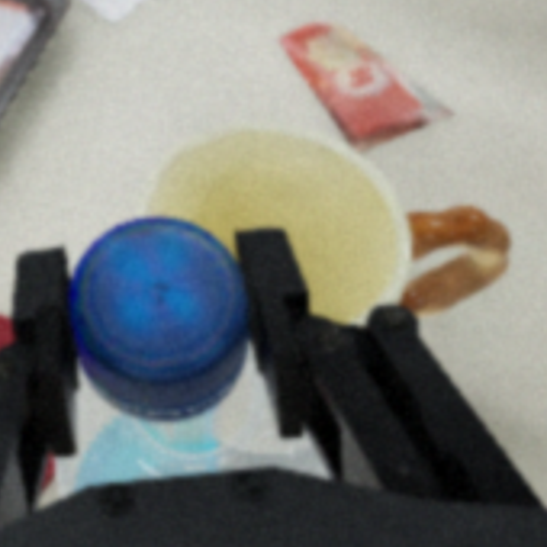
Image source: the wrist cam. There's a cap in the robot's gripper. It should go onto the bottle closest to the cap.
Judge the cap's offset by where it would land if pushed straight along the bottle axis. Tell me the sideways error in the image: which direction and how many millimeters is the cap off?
Left, 5.0 mm
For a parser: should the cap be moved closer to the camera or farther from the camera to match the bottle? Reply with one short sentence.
It should be moved farther from the camera.
